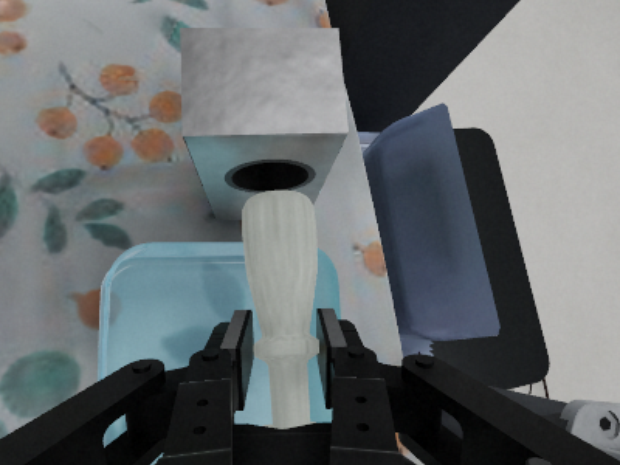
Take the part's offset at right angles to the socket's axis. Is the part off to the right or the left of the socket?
It's off to the right.
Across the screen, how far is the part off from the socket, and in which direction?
2.5 mm to the right
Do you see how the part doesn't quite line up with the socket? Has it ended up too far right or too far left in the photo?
It's ended up too far right.
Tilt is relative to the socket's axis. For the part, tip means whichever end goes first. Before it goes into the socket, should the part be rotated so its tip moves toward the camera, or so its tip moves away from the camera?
It should be rotated so its tip moves toward the camera.
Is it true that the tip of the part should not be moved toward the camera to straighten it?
No
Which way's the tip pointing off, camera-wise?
Away from the camera.
